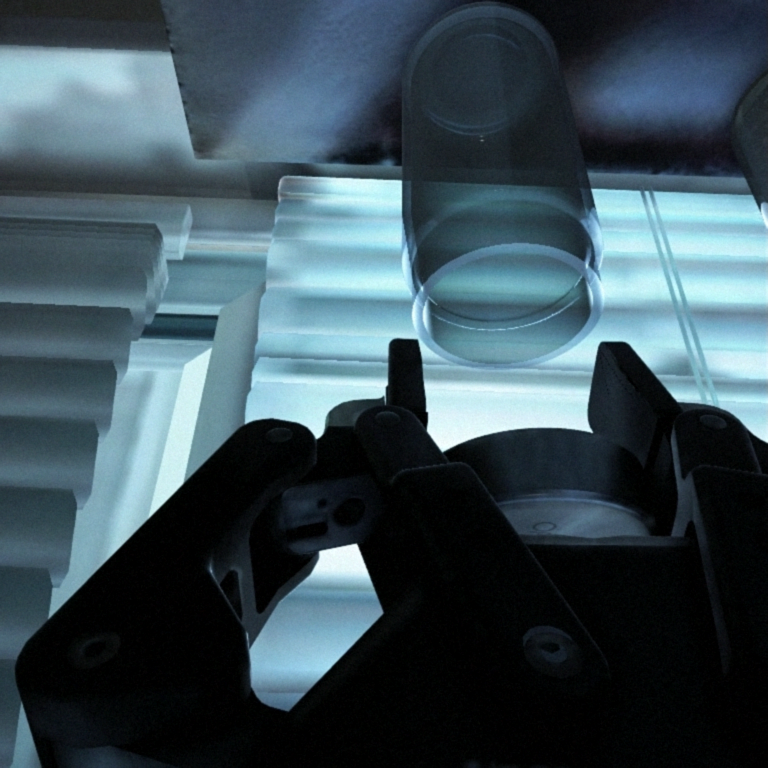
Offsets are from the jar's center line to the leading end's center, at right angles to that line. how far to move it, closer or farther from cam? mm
closer, 19.1 mm

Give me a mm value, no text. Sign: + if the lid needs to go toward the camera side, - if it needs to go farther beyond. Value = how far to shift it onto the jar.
19.1

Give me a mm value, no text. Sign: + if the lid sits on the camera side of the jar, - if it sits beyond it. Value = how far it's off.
-19.1
